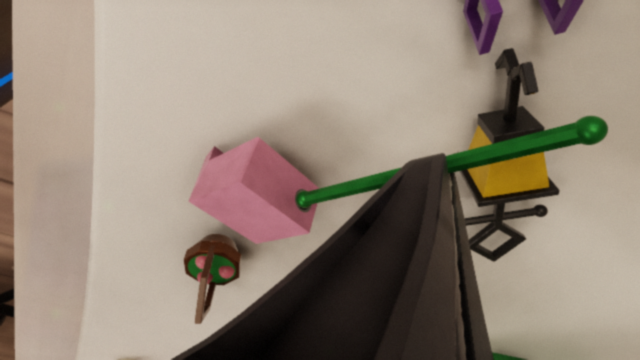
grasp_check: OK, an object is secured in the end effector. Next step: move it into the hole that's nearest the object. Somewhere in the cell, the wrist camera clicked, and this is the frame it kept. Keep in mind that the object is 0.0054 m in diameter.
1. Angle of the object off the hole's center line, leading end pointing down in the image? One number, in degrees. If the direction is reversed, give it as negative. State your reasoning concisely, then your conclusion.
Leading end at (298, 200)
50 mm back along its center line: (454, 163)
If it were straight, that would be at (452, 157)
The difference has a component of 5.8 px down in the image
At about 4.4 px/mm, that's 5.8 / 4.4 = 1.3 mm
Its back end leans asin(1.3 / 50) = 1° that way, so its leading end points up in the image
Answer: -1

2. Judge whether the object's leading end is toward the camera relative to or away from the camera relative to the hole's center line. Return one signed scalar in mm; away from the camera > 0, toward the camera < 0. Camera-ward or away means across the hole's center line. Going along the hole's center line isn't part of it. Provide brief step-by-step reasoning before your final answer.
Leading end at (298, 200), hole at (303, 200)
Gap along the axis ≈ 3.6 mm
Pushed straight in, it lands at (290, 202)
Its miss has a component of 13.2 px toward the camera
Scale that way ≈ 2.11 px/mm
Offset = 13.2 / 2.11 = 6.3 mm
Answer: -6.3
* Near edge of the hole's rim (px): (297, 202)
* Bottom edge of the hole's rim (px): (306, 209)
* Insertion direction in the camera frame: [-0.74, 0.23, 0.63]
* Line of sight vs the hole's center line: 48°
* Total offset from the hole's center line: 6.3 mm
